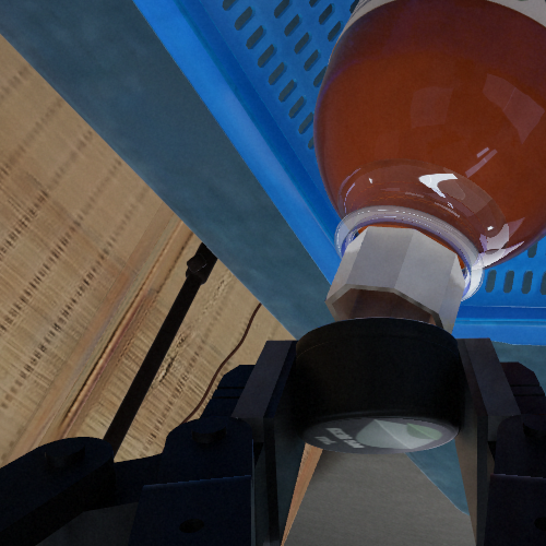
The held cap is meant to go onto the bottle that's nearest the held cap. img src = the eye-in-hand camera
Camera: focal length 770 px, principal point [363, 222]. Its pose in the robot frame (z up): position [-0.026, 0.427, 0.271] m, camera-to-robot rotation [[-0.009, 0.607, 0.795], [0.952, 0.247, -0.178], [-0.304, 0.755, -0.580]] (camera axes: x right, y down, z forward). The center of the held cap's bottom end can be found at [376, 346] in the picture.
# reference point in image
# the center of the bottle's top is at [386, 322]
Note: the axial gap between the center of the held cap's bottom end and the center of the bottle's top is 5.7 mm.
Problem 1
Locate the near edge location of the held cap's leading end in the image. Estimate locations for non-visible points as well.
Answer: [390, 316]
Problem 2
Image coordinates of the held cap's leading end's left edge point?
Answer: [295, 344]
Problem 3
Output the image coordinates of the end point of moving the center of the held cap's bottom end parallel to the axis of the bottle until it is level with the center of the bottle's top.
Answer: [385, 321]
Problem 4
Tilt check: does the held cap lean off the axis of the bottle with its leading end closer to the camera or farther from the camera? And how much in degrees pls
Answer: Closer, 6°
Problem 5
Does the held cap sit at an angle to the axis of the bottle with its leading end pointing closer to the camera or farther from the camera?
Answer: Closer
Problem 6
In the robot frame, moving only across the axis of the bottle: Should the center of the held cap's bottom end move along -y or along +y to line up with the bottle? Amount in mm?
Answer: +y, 0.2 mm
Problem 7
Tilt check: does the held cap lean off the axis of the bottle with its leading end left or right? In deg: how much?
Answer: Left, 19°
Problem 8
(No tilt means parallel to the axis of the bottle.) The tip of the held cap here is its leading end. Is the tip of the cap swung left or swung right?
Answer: It's swung left.
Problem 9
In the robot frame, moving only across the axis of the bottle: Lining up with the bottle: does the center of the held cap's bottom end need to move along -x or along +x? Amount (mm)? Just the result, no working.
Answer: 0.0 mm
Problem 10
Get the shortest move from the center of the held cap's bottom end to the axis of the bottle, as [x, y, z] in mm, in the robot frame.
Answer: [0.0, 0.2, 0.0]
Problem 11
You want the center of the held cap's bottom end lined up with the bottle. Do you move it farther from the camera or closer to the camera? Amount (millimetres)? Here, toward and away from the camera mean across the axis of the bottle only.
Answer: 0.0 mm
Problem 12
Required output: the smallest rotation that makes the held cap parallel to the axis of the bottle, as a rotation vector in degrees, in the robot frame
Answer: [18, -8, 0]
